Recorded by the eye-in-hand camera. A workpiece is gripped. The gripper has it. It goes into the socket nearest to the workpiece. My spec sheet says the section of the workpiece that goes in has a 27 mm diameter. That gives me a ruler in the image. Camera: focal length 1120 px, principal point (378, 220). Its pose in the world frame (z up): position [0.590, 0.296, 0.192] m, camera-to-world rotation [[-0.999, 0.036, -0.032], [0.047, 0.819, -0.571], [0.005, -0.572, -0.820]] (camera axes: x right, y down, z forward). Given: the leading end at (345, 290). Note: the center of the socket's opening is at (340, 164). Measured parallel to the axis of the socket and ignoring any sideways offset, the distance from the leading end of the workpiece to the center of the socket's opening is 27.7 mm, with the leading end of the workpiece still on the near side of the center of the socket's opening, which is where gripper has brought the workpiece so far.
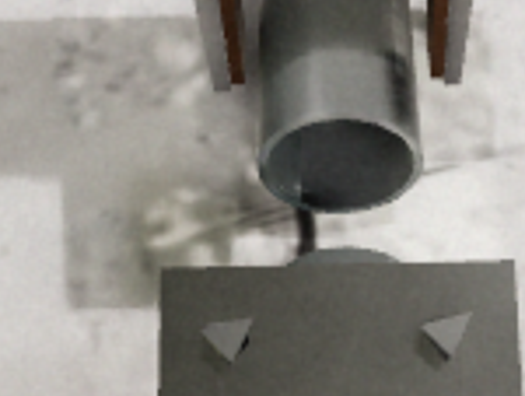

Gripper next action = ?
Swing the workpiece's rear end 5° to the far side, pivoting on its leading end. Shift the workpiece 2 mm to the near side. Then guide it straight in.
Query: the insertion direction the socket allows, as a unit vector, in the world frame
[0.00, -1.00, 0.02]
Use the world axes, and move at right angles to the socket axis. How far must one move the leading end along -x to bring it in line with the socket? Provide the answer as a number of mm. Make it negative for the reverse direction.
0
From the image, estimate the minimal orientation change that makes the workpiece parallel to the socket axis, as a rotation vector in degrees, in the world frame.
[-5, 0, 1]
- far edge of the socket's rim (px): (341, 207)
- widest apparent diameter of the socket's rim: 147 px
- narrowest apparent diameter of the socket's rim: 89 px
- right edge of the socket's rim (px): (414, 162)
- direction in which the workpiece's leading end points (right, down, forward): [-0.03, -0.78, 0.63]
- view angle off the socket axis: 53°
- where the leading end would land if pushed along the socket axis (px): (341, 169)
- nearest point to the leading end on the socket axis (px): (344, 285)
